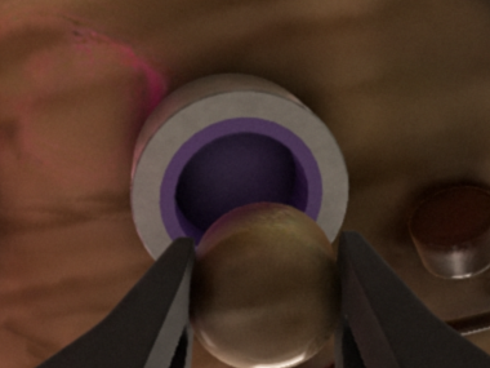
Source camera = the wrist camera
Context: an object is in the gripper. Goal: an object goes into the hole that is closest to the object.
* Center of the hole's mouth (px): (242, 198)
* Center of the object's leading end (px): (263, 268)
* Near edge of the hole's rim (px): (217, 136)
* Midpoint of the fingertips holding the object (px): (264, 263)
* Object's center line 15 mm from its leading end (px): (264, 295)
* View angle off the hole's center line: 21°
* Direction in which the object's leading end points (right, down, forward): [0.01, 0.08, 1.00]
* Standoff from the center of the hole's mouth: 33.4 mm
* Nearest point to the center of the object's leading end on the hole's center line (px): (266, 256)
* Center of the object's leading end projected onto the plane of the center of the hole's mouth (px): (240, 208)
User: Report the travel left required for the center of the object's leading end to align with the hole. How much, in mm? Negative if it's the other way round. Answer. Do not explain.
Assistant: -1.3
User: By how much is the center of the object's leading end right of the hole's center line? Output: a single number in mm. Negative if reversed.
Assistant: -1.3
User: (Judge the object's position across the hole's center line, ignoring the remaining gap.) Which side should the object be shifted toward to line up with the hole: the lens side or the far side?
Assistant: the lens side
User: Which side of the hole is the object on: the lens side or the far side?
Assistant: the far side
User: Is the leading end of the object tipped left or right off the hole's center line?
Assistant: Right
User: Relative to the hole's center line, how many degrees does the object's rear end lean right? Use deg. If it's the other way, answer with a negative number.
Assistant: -6
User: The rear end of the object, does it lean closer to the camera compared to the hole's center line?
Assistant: Yes
